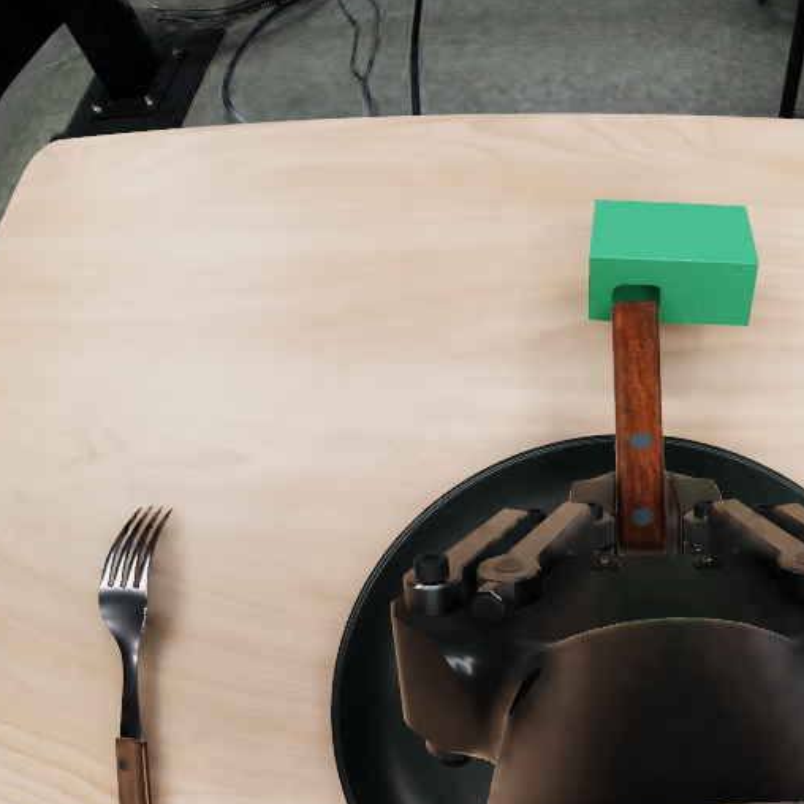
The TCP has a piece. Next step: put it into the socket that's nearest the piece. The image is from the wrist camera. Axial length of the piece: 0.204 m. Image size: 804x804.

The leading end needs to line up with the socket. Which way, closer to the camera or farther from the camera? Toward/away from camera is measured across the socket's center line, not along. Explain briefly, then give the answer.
Leading end at (634,309), socket at (636,297)
Gap along the axis ≈ 2.7 mm
Pushed straight in, it lands at (635,305)
Its miss has a component of 7.4 px farther from the camera
Scale that way ≈ 2.18 px/mm
Offset = 7.4 / 2.18 = 3.4 mm
=> closer

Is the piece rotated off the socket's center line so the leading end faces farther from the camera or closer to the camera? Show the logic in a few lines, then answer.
Leading end at (634,309)
50 mm back along its center line: (638,421)
If it were straight, that would be at (633,406)
The difference has a component of 15.6 px farther from the camera
At about 2.2 px/mm, that's 15.6 / 2.2 = 7.1 mm
Its rear end leans asin(7.1 / 50) = 8° that way, so its leading end points closer to the camera
=> closer

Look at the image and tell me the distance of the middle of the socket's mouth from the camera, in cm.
27.5 cm
